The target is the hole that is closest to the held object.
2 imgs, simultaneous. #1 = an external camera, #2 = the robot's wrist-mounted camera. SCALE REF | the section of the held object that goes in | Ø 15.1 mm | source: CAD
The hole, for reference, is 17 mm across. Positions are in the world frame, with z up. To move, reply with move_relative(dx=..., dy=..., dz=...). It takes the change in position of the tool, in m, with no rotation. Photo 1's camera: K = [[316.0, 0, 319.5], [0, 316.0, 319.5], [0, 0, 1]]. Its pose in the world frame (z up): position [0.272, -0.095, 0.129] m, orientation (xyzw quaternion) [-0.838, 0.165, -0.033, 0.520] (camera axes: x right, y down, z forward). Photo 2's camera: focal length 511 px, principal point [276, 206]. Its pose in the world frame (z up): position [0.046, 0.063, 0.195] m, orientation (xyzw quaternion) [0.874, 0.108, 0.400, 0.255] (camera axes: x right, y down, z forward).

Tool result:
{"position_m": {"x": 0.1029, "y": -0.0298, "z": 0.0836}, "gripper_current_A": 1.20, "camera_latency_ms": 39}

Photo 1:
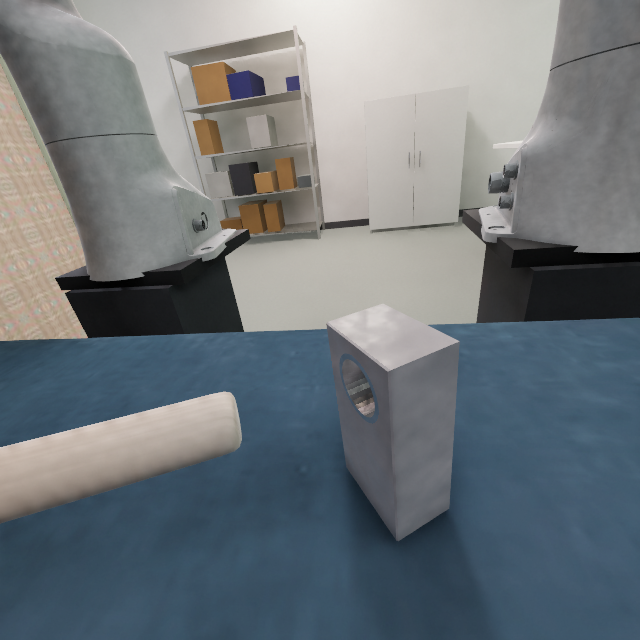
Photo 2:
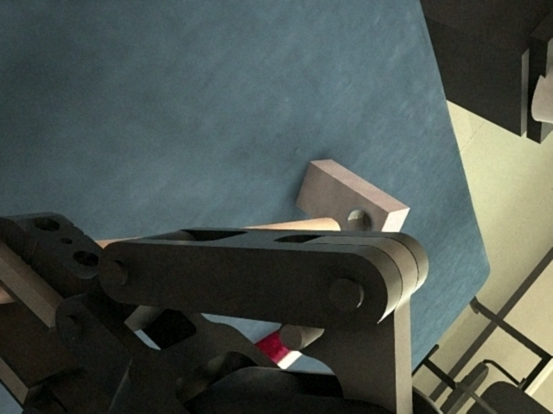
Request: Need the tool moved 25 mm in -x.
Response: move_relative(dx=-0.0250, dy=0.0000, dz=0.0000)

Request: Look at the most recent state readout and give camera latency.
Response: 39 ms

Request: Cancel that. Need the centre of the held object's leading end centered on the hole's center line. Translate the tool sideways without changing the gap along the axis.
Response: move_relative(dx=0.0004, dy=-0.0031, dz=-0.0032)
